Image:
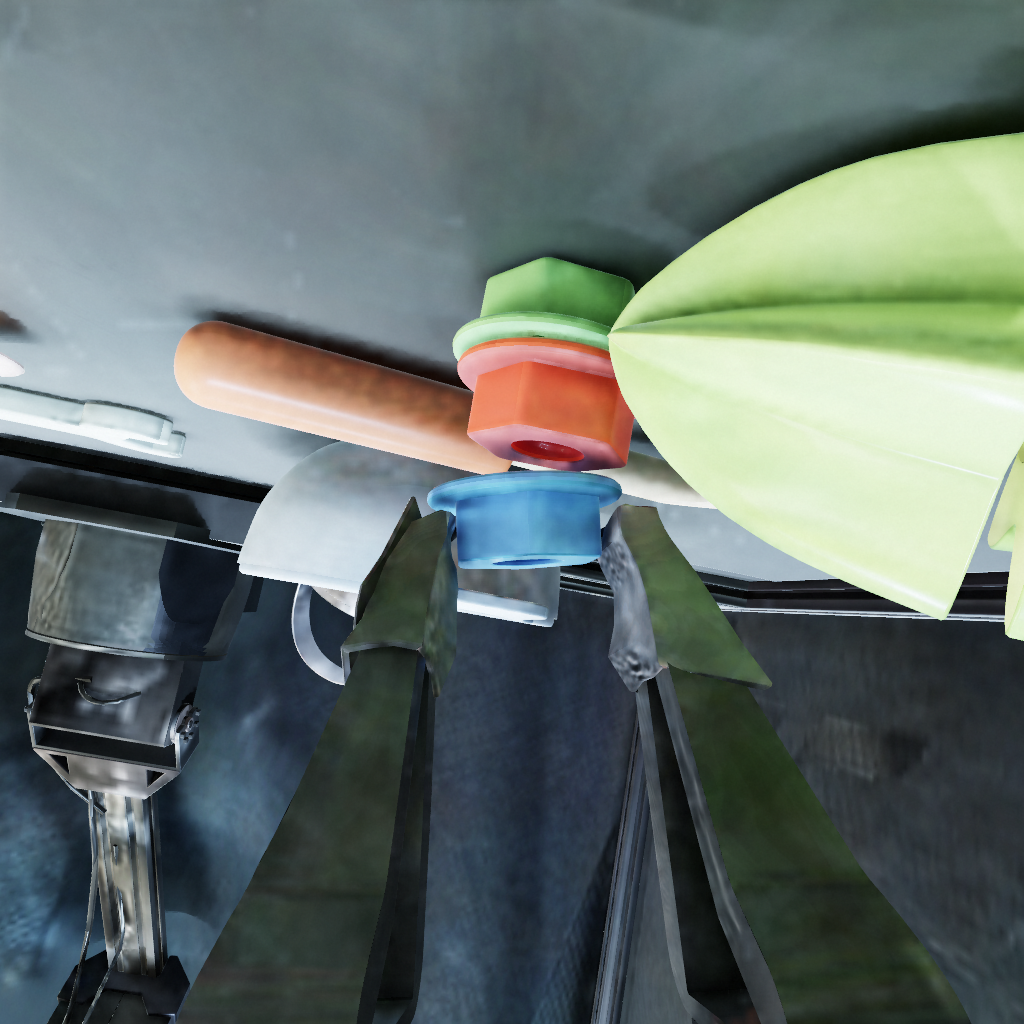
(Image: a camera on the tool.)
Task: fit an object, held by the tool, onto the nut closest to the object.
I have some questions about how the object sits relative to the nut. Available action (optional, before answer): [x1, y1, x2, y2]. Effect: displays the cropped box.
[320, 280, 700, 660]
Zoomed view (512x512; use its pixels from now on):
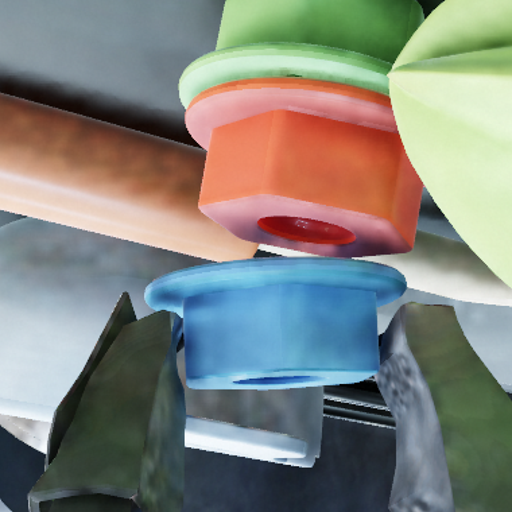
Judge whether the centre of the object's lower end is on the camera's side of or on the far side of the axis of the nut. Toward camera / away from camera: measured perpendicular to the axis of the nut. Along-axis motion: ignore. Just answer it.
far side
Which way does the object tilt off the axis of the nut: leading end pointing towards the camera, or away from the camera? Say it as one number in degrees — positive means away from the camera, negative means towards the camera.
+1
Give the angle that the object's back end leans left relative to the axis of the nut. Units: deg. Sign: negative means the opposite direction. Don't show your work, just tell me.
-12
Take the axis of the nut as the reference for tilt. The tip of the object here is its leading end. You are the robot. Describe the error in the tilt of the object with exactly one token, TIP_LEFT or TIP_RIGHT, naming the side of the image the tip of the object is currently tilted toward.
TIP_LEFT
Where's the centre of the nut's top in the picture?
[306, 232]
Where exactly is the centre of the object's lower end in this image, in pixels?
[274, 283]
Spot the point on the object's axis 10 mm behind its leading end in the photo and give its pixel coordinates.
[278, 357]
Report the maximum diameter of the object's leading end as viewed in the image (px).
262 px
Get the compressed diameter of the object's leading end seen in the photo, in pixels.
51 px
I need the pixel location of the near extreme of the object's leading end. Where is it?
[277, 253]
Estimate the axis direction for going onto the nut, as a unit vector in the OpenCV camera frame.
[0.17, -0.97, 0.15]
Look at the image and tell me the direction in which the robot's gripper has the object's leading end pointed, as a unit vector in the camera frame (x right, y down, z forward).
[-0.04, -0.99, 0.16]
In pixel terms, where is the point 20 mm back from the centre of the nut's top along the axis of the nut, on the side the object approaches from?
[279, 391]
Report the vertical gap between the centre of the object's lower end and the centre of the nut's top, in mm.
5.2 mm
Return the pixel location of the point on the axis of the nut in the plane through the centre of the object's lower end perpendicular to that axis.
[299, 273]
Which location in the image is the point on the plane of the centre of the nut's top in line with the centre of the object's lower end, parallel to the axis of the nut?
[281, 245]
